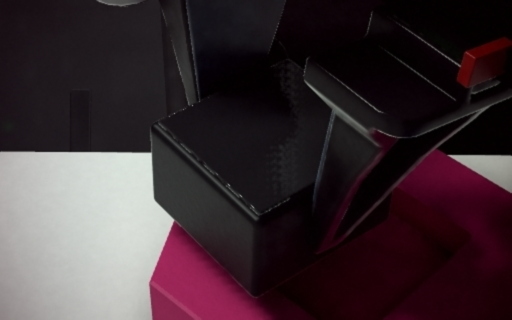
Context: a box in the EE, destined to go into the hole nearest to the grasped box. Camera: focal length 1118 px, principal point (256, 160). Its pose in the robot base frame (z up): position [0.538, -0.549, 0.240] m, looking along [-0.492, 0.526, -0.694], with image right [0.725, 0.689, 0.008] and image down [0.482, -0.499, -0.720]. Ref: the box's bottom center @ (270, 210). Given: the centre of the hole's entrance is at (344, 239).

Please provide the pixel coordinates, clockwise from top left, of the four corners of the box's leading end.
(151, 200), (284, 131), (391, 220), (254, 302)

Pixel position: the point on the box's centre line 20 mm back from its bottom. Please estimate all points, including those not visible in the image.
(273, 159)

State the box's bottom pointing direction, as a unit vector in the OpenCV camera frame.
[-0.03, 0.73, 0.68]

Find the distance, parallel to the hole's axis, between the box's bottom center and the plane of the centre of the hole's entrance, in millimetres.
8.1 mm

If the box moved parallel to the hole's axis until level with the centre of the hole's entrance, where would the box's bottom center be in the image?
(270, 229)

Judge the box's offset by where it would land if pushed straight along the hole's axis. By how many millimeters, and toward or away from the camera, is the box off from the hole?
2.0 mm away from the camera.

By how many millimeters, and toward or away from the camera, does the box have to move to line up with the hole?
2.0 mm toward the camera.

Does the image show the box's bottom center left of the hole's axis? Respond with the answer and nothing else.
Yes

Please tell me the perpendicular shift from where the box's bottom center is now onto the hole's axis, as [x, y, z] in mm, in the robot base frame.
[18.0, 12.1, 0.0]

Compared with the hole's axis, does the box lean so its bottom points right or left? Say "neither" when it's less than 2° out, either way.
neither

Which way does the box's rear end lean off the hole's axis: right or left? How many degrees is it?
Right, 1°

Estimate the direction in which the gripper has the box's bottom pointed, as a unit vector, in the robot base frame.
[0.00, -0.02, -1.00]

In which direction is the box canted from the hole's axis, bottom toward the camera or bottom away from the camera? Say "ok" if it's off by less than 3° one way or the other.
ok

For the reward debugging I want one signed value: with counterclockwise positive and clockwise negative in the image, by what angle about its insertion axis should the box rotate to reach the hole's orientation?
8°

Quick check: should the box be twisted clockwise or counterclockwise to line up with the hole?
counterclockwise

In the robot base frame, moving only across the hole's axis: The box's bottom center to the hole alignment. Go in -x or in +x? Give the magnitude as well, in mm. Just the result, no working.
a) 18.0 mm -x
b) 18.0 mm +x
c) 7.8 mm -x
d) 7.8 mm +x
b
